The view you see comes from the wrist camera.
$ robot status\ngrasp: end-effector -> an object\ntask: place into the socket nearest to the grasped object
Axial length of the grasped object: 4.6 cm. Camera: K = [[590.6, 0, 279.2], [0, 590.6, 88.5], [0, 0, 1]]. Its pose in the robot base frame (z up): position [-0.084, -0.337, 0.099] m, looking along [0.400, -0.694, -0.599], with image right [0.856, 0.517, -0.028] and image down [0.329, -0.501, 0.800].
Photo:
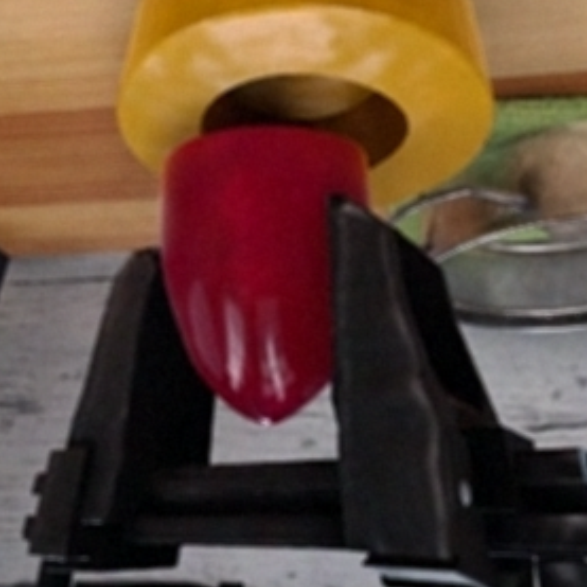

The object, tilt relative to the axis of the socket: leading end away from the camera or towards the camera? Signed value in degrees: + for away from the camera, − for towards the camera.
-7
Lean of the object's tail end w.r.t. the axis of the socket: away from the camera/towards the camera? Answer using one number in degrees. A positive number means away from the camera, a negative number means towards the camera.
7
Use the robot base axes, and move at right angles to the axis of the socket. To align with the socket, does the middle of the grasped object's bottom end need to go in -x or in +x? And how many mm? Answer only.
+x, 5.3 mm
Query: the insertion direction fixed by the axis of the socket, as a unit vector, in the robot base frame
[0.00, 0.00, -1.00]
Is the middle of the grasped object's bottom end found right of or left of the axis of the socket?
Left
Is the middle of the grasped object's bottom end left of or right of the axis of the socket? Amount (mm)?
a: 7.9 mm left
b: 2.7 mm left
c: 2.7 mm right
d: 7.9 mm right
a
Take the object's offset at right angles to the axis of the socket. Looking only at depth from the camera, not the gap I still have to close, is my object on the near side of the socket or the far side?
It's on the far side.
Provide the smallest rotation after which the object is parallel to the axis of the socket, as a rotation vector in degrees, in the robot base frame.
[-4, -8, 0]
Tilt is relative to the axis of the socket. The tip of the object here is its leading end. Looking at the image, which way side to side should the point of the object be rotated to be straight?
Right
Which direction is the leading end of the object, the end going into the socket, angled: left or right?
left
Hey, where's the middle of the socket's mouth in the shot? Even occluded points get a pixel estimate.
[303, 137]
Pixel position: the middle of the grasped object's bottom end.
[264, 169]
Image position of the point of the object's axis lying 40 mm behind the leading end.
[274, 385]
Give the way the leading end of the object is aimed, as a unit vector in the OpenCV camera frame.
[-0.06, -0.87, 0.49]
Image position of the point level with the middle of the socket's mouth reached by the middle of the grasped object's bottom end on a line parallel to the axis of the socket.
[265, 144]
